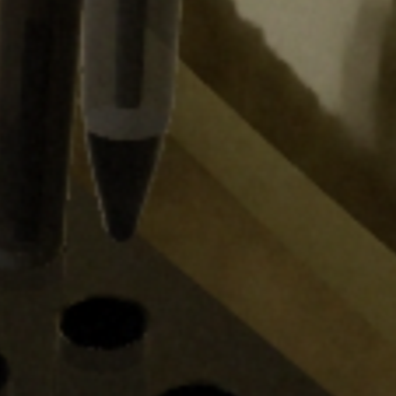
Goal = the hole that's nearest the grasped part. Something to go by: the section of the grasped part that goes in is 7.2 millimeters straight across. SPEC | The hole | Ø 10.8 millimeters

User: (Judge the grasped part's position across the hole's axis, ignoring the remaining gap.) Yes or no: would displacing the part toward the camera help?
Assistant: Yes

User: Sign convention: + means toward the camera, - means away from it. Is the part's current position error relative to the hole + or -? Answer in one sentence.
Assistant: The error is -.

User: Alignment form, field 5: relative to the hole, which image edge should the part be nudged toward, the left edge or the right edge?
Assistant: Left edge
